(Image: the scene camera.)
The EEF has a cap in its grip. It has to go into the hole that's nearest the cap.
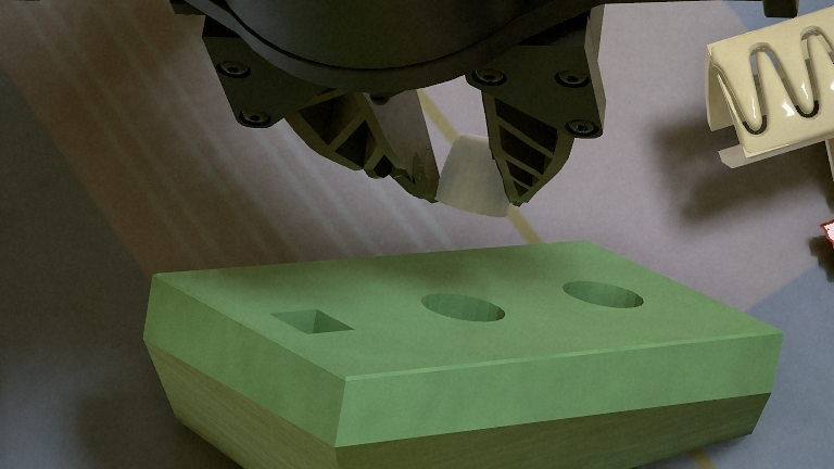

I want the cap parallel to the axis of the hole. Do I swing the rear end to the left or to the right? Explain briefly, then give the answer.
Leading end at (470,206)
10 mm back along its center line: (482,159)
If it were straight, that would be at (478,159)
The difference has a component of 3.4 px to the right
At about 4.98 px/mm, that's 3.4 / 4.98 = 0.7 mm
Its rear end leans asin(0.7 / 10) = 4° that way, so its leading end points to the left
Final answer: left

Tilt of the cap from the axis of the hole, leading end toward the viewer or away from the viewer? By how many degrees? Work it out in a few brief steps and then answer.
Leading end at (470,206)
10 mm back along its center line: (482,159)
If it were straight, that would be at (478,159)
The difference has a component of 1.4 px away from the viewer
At about 1.21 px/mm, that's 1.4 / 1.21 = 1.2 mm
Its rear end leans asin(1.2 / 10) = 7° that way, so its leading end points toward the viewer
Final answer: toward, 7°

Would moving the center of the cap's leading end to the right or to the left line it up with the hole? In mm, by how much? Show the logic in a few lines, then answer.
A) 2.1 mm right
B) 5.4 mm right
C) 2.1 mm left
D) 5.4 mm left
Leading end at (470,206), hole at (463,307)
Gap along the axis ≈ 21.4 mm
Pushed straight in, it lands at (452,306)
Its miss has a component of 10.2 px to the left
Scale that way ≈ 4.92 px/mm
Offset = 10.2 / 4.92 = 2.1 mm
Final answer: A

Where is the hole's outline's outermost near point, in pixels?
(460,319)

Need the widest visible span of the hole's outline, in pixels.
85 px

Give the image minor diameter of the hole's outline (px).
24 px

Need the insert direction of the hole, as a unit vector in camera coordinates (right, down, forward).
[-0.16, 0.95, 0.27]

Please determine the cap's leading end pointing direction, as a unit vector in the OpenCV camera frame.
[-0.24, 0.96, 0.15]

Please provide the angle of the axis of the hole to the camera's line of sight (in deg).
73°

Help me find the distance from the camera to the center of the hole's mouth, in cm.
67.8 cm

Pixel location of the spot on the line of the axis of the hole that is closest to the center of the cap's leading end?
(480,207)
